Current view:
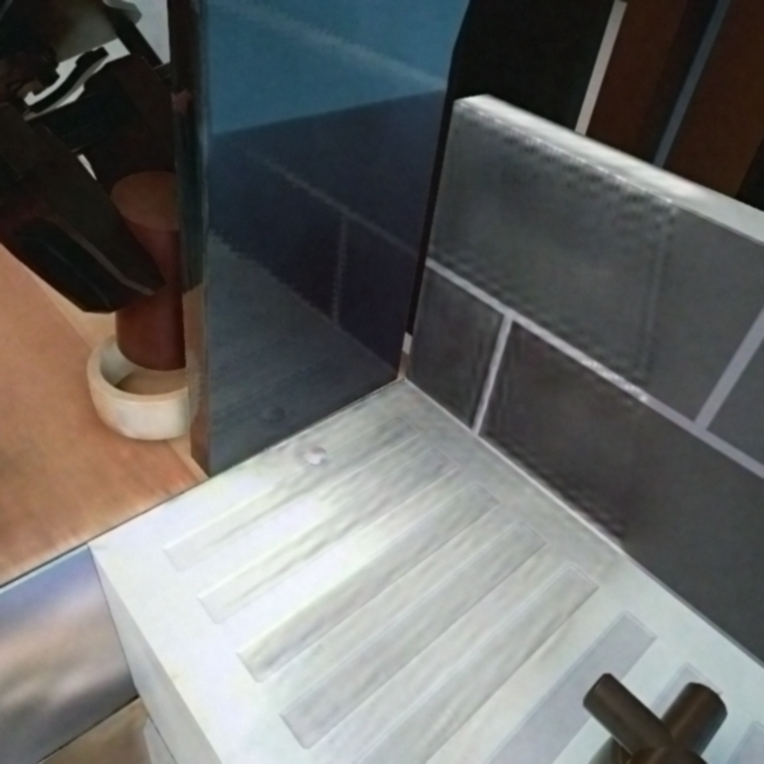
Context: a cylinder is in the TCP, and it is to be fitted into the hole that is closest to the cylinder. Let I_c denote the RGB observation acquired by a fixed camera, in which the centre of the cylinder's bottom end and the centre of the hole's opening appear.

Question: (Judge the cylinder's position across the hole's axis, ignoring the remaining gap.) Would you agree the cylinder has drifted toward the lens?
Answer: No

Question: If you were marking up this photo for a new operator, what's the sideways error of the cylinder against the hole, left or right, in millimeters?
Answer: Right, 2.9 mm

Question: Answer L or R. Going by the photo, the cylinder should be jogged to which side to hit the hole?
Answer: L

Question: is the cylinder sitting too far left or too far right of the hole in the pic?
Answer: too far right

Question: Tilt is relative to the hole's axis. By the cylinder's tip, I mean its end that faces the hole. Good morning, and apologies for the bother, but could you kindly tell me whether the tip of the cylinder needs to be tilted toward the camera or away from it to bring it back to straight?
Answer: Toward

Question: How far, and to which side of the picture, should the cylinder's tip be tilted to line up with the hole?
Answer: 7.0° to the right

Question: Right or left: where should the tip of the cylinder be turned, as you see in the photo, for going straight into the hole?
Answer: right

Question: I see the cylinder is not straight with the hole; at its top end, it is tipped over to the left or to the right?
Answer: It is tipped to the right.
